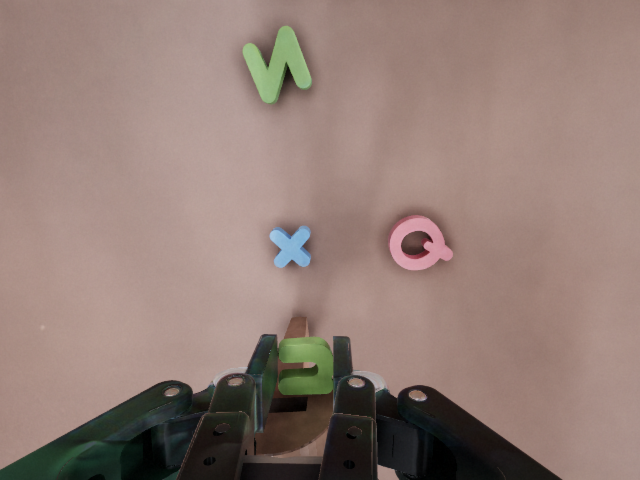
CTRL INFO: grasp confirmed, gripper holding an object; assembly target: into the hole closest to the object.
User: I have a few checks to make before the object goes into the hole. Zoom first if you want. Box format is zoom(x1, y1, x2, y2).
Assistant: zoom(240, 300, 410, 470)
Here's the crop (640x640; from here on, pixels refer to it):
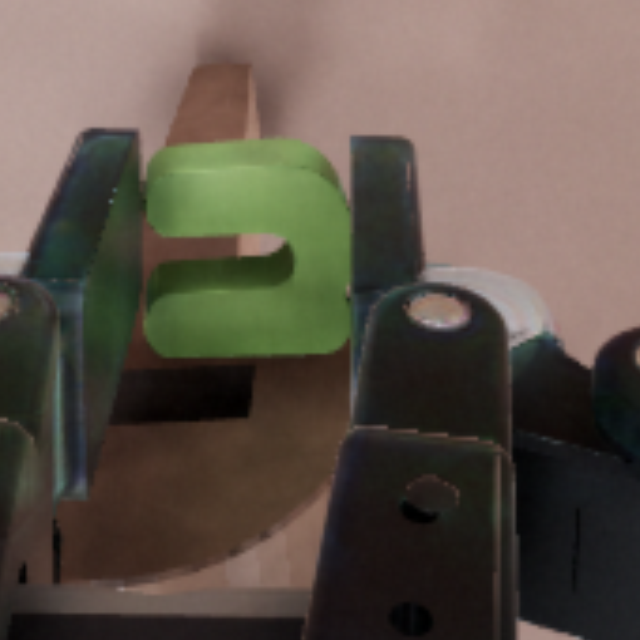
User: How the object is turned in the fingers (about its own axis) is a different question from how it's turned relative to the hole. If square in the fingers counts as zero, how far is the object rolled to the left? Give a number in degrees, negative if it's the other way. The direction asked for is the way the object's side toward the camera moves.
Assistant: -6.4
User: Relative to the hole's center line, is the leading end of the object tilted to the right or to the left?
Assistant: Left
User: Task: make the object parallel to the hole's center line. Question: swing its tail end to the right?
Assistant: No
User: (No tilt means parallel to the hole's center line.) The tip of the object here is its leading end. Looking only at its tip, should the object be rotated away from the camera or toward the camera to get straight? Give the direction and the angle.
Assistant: Away from the camera, 8.3°
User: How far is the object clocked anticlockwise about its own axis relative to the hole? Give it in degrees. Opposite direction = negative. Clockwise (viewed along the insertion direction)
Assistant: 9.0
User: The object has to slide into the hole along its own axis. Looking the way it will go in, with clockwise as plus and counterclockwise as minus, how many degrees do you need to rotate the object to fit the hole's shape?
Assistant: +9.0°
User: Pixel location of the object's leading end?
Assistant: [253, 341]
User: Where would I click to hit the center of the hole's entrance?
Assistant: [147, 395]
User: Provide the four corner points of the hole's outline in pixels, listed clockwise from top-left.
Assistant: [52, 374], [255, 363], [249, 418], [34, 429]
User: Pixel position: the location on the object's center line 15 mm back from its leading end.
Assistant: [248, 220]
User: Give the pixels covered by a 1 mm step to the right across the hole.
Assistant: 8.5
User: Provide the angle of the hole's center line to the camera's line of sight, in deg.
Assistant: 51.2
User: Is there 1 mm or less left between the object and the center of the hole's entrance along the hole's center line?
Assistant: No
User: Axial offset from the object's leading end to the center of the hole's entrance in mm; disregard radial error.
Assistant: 5.7 mm
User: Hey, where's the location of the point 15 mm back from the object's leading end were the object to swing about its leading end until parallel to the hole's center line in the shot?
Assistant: [239, 231]
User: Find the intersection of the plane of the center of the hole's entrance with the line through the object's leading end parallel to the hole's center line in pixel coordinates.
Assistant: [259, 382]
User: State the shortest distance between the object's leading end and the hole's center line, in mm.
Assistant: 13.4
